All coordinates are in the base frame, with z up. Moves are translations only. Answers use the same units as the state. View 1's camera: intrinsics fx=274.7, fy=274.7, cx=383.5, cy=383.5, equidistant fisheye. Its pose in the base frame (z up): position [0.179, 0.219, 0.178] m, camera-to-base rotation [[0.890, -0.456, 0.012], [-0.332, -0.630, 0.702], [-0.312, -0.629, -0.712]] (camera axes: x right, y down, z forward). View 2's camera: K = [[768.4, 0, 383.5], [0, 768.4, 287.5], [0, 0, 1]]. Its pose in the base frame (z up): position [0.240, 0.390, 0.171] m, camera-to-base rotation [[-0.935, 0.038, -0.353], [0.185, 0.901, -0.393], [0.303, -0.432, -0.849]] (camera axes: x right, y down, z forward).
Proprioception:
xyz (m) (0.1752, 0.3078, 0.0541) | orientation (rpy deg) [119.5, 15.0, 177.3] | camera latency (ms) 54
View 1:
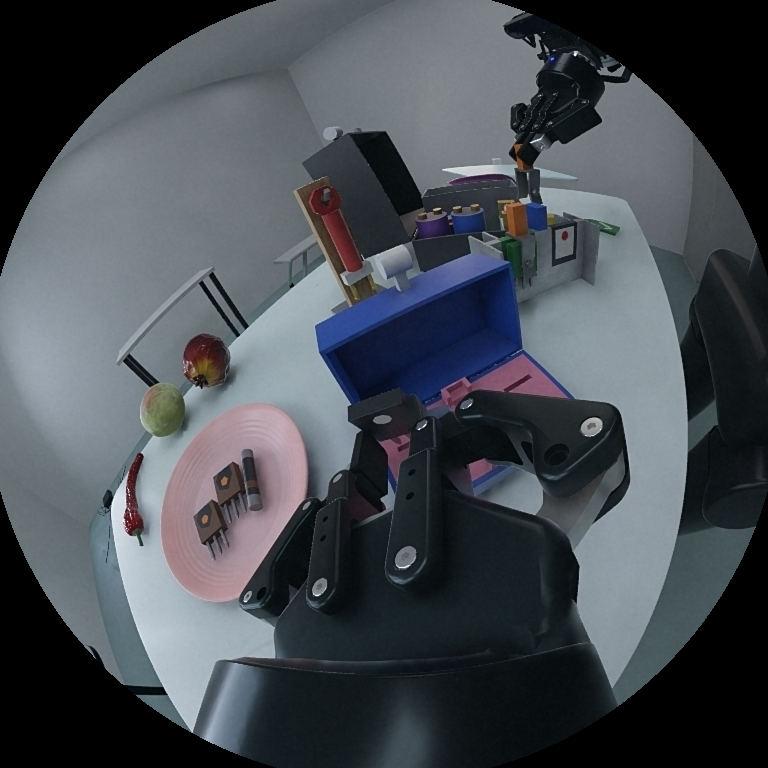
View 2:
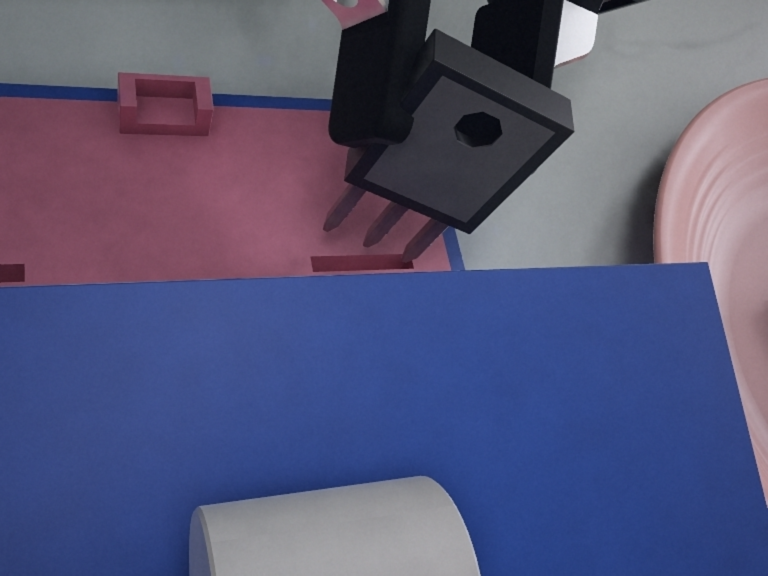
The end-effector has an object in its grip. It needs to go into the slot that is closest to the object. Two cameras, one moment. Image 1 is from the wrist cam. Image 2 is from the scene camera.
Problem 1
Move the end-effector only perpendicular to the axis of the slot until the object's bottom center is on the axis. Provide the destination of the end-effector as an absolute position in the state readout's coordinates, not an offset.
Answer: (0.1743, 0.3094, 0.0541)
